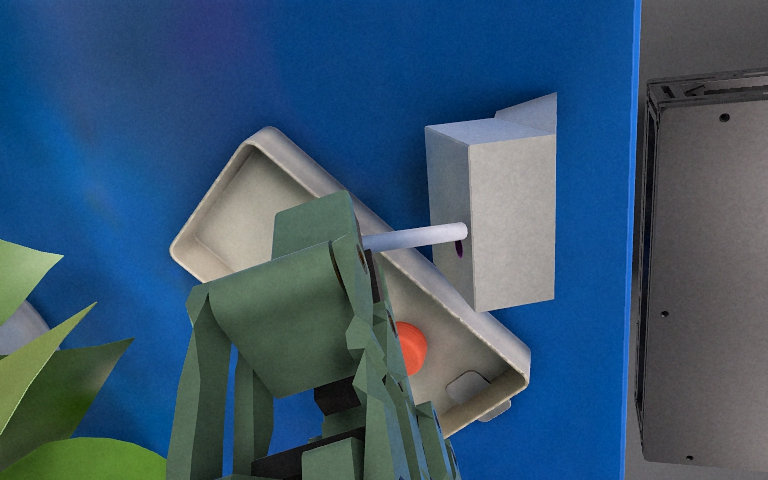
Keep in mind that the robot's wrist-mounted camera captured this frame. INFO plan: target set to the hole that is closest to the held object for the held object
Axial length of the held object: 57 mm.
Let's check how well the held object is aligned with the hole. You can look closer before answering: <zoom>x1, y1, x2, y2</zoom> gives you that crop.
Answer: <zoom>360, 160, 510, 310</zoom>
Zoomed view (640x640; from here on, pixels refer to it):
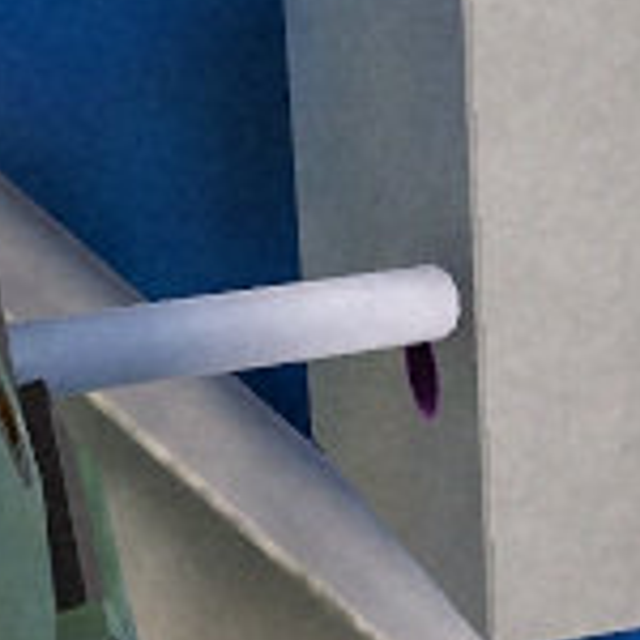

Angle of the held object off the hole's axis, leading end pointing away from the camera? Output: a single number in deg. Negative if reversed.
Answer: 12

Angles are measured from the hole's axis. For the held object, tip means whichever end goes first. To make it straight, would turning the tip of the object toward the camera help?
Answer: Yes

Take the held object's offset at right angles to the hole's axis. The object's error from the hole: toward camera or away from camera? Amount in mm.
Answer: Toward camera, 13 mm.

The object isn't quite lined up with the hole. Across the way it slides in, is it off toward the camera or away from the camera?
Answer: toward

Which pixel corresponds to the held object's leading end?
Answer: (445, 301)

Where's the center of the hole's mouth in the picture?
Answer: (421, 369)

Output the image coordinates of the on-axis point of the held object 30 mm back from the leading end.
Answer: (99, 344)

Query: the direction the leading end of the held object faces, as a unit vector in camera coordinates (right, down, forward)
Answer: [0.92, -0.12, 0.36]

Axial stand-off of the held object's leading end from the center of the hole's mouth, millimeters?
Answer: 1 mm

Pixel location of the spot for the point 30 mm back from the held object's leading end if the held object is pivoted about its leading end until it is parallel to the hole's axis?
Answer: (80, 357)

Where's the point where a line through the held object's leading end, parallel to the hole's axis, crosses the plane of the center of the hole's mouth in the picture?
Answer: (457, 299)

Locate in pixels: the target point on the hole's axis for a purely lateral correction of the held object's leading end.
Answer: (410, 371)
